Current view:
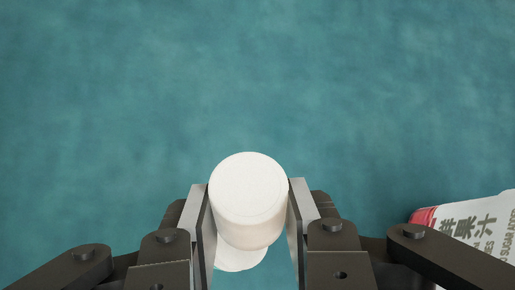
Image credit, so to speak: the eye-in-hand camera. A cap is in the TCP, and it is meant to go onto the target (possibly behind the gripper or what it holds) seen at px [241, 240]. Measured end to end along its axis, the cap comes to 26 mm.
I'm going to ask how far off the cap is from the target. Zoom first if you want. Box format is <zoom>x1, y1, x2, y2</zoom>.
<zoom>140, 90, 340, 290</zoom>
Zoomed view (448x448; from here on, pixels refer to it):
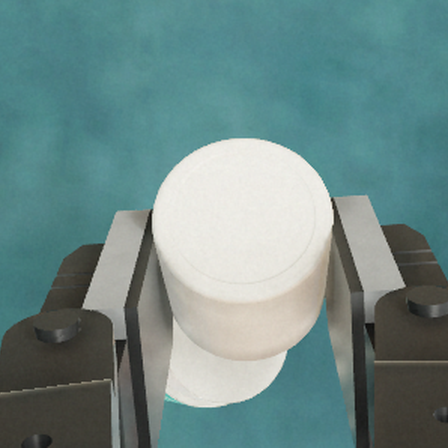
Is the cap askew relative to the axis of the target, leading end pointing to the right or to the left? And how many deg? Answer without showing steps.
Right, 15°
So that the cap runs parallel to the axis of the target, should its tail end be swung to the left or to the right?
Right
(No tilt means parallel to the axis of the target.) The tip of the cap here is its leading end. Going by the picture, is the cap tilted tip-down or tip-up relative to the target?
tip-down
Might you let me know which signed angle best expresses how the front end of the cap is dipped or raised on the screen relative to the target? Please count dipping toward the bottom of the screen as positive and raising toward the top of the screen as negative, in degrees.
+17°
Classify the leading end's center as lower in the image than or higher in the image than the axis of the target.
Higher
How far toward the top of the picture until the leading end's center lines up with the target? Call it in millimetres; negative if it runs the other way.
-7.8
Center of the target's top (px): (226, 336)
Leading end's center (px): (246, 284)
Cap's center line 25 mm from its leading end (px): (242, 218)
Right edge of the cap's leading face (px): (324, 278)
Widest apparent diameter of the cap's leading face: 158 px
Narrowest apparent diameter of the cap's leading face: 148 px
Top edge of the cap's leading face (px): (247, 213)
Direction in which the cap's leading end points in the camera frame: [0.01, 0.51, 0.86]
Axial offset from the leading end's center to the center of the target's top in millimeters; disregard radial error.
Can't tell exactly from nearly end-on: probably 0 to 18 mm. A look from the side would settle it.
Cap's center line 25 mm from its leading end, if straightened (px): (292, 271)
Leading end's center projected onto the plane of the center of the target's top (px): (228, 289)
